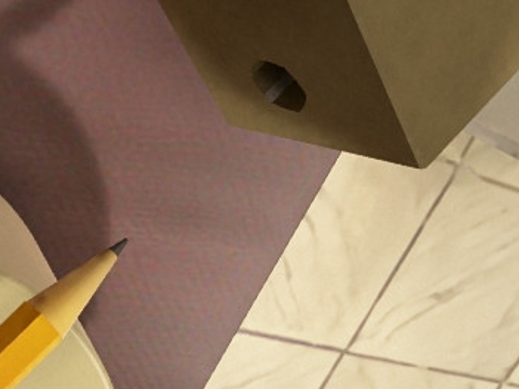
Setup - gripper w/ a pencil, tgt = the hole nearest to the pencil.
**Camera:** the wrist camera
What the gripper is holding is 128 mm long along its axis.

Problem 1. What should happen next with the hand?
Shift the pencil 4.1 mm to the far side. Then guide it straight in.
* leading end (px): [126, 239]
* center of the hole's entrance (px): [277, 86]
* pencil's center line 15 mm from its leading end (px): [53, 311]
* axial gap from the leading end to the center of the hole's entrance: 34.8 mm
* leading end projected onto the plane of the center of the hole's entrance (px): [287, 75]
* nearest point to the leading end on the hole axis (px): [122, 244]
